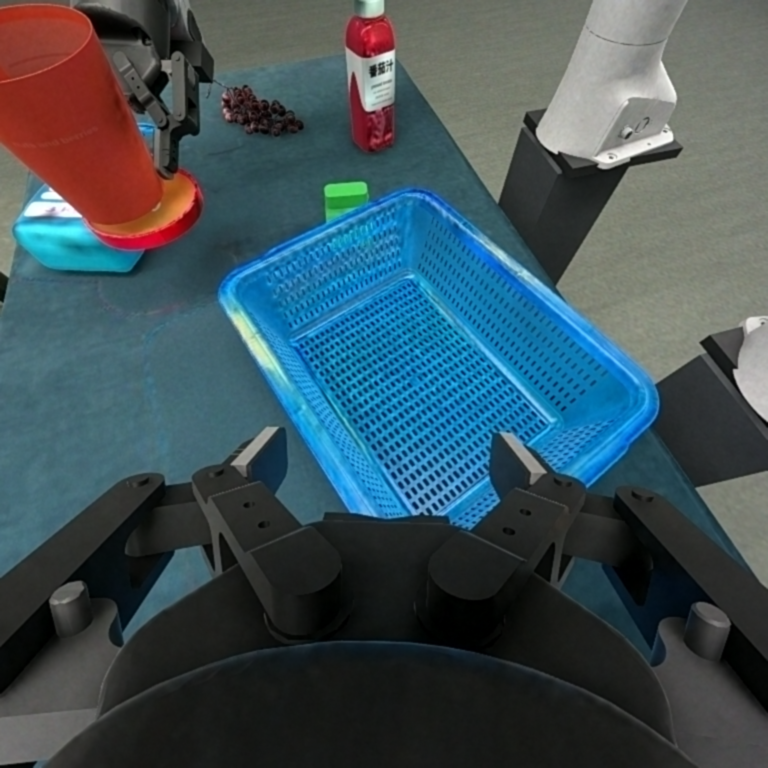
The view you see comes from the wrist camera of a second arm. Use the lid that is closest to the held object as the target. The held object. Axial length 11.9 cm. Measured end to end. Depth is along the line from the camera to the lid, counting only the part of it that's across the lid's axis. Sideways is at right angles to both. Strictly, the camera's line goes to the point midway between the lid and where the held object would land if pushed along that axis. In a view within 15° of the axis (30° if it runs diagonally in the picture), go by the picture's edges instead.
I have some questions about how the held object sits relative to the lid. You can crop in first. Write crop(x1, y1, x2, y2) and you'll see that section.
crop(0, 0, 310, 310)
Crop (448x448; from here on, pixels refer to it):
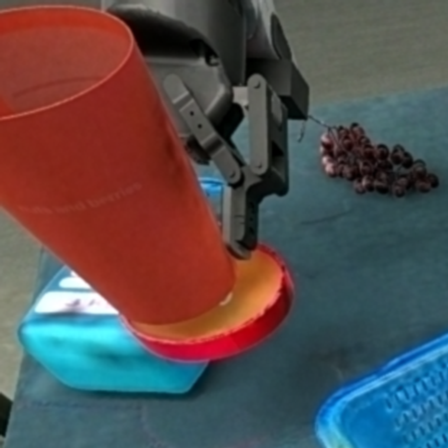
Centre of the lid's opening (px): [203, 286]
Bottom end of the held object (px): [176, 282]
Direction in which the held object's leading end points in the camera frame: [-0.01, 0.42, 0.91]
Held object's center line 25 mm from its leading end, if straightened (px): [151, 247]
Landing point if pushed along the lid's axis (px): [186, 296]

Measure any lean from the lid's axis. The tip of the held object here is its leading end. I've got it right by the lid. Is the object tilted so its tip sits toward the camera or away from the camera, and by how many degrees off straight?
Tip away from the camera, 2.0°

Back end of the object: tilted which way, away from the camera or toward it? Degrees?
Toward the camera, 2.0°

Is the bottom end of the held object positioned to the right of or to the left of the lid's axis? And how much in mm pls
13.0 mm left
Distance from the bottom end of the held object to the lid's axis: 13.4 mm
